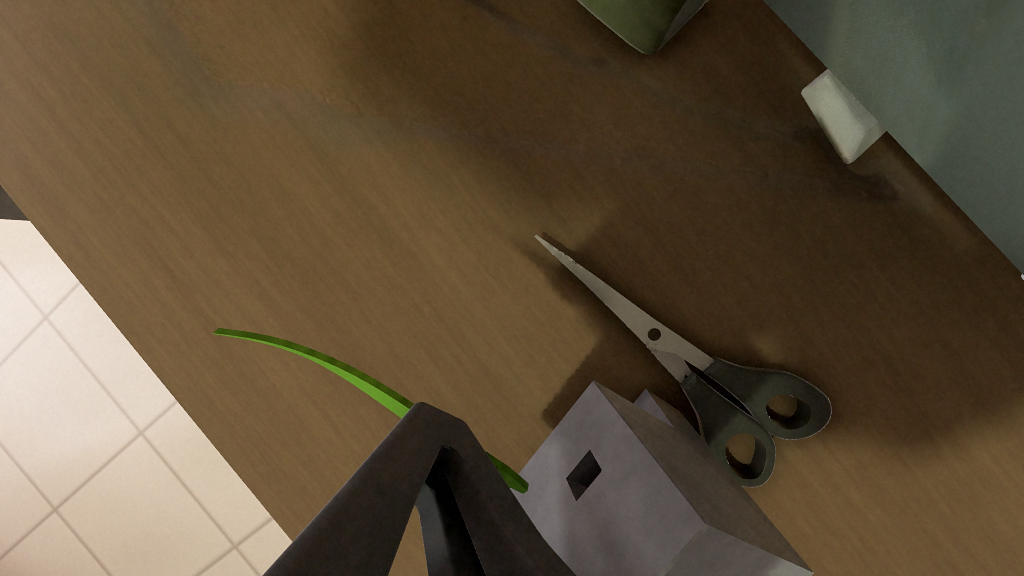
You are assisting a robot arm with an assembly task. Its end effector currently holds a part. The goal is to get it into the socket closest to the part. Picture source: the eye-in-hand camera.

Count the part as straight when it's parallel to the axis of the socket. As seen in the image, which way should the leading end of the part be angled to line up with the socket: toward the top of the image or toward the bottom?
top
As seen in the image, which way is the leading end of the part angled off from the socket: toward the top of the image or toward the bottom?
bottom
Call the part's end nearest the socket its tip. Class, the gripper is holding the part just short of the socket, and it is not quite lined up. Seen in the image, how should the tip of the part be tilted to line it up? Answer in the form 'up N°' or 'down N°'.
up 8.6°
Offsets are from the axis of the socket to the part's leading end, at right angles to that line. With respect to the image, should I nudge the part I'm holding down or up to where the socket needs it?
up
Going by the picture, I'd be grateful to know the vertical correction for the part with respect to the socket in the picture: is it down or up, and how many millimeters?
Up, 9 mm
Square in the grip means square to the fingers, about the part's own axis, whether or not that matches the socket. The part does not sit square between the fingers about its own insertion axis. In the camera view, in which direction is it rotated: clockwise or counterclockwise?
Clockwise
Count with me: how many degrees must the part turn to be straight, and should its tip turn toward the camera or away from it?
13.6 degrees, away from the camera.
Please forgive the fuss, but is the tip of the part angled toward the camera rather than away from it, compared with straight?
Yes
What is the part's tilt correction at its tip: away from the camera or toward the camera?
The tip needs 13.6° away from the camera.
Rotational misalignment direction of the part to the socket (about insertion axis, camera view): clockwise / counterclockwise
clockwise
